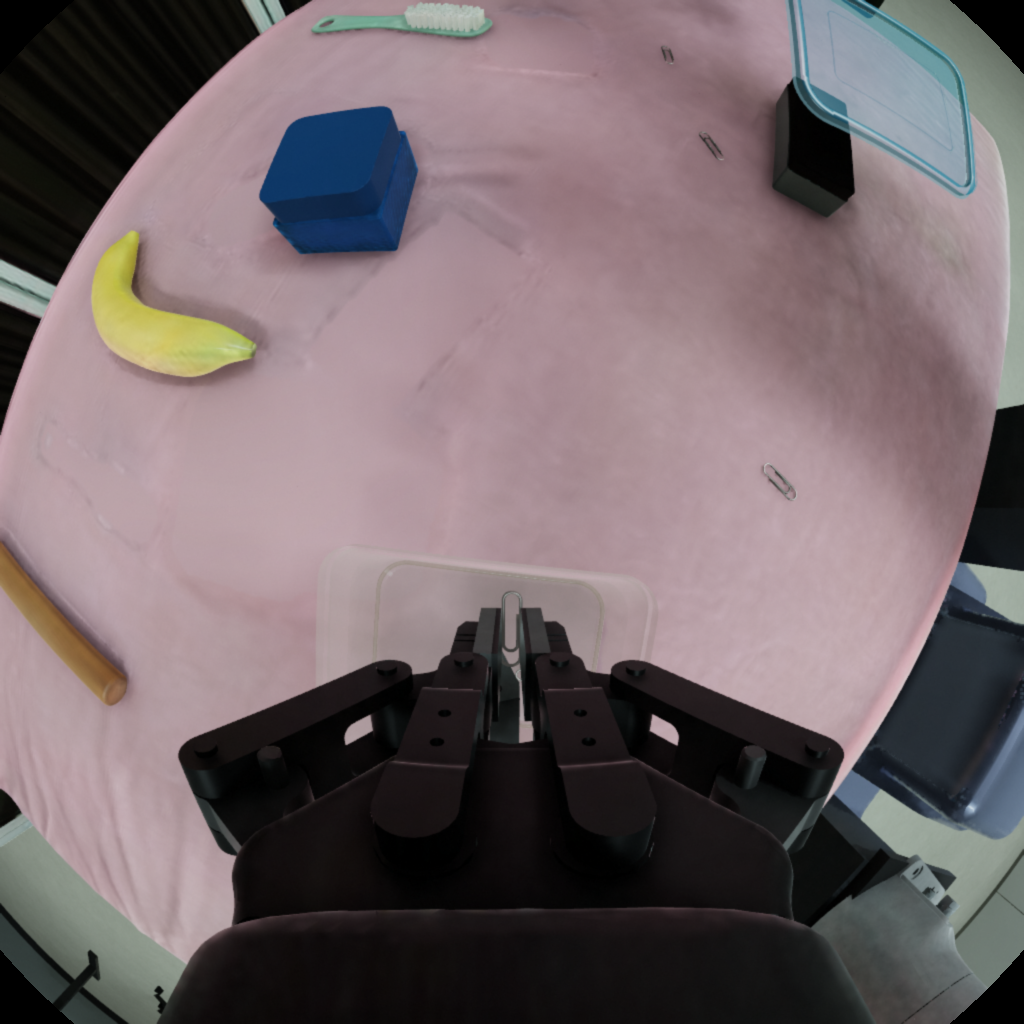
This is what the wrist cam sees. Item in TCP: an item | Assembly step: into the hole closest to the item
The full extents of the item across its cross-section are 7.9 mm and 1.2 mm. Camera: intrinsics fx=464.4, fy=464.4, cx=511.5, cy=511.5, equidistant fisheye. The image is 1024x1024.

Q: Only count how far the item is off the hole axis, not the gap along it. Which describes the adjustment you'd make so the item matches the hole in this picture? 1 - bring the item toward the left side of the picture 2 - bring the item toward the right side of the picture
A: 1
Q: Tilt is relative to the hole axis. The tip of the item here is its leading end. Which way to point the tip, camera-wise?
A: Toward the camera.
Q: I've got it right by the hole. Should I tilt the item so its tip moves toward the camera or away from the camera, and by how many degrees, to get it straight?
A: Tip toward the camera, 7°
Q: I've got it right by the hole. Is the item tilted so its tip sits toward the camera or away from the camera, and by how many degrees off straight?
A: Tip away from the camera, 7°
